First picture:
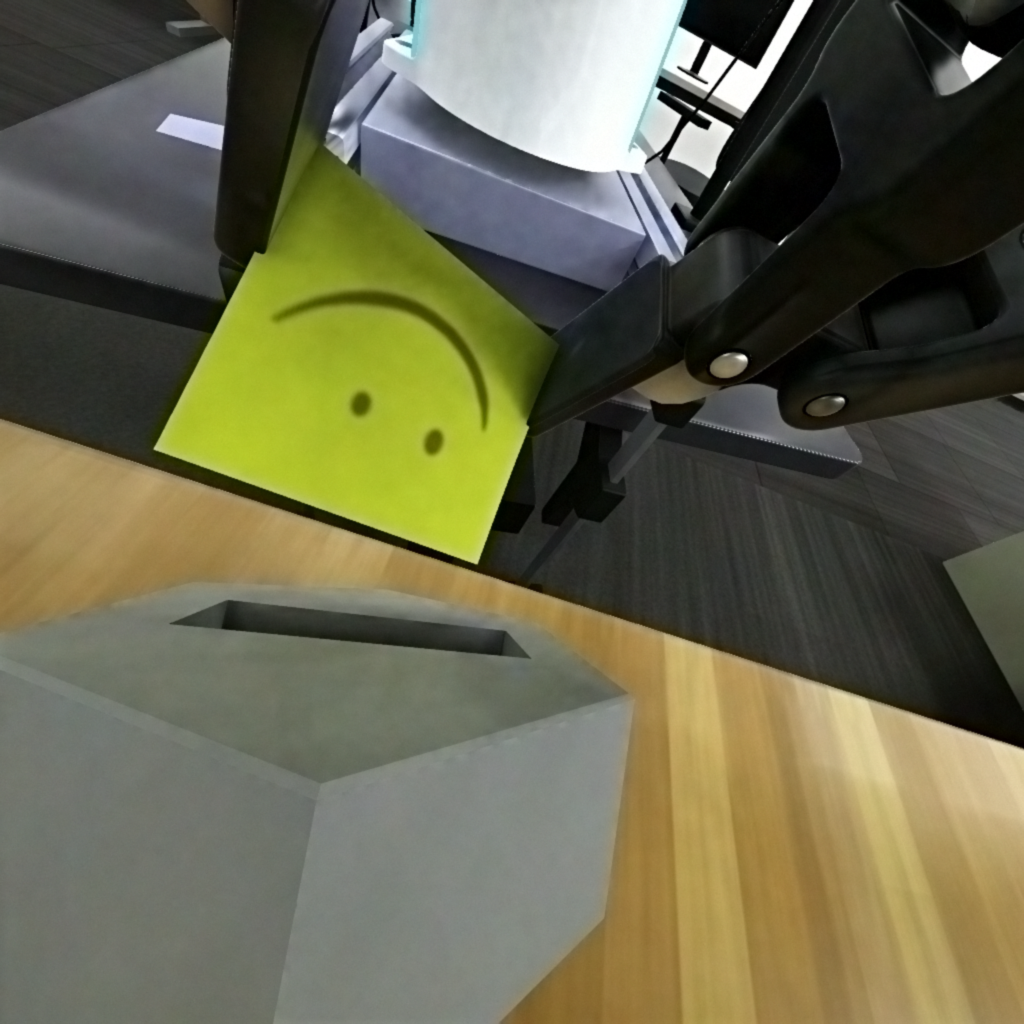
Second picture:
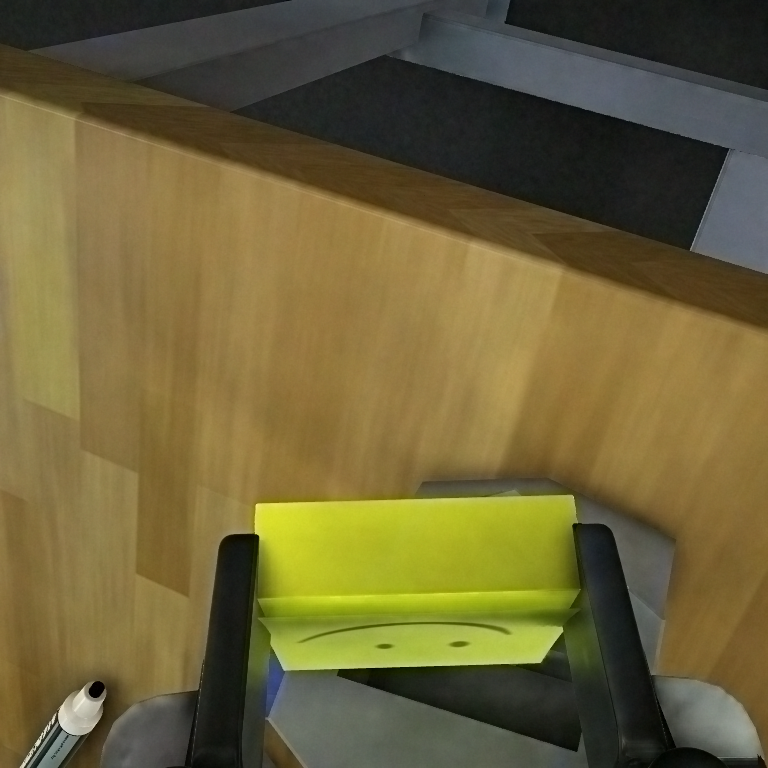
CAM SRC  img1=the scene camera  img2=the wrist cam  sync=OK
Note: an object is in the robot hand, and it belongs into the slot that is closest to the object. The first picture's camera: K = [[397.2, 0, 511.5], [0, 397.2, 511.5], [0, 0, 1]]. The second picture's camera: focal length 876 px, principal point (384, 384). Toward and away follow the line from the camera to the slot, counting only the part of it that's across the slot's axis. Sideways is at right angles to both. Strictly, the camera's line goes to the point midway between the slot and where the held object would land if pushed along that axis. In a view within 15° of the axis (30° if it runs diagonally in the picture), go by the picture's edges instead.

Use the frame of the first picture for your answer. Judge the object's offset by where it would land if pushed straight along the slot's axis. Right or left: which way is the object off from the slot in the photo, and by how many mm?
Left, 9.3 mm
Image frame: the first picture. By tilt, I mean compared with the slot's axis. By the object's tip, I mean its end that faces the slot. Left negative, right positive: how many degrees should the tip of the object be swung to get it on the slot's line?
10.9°
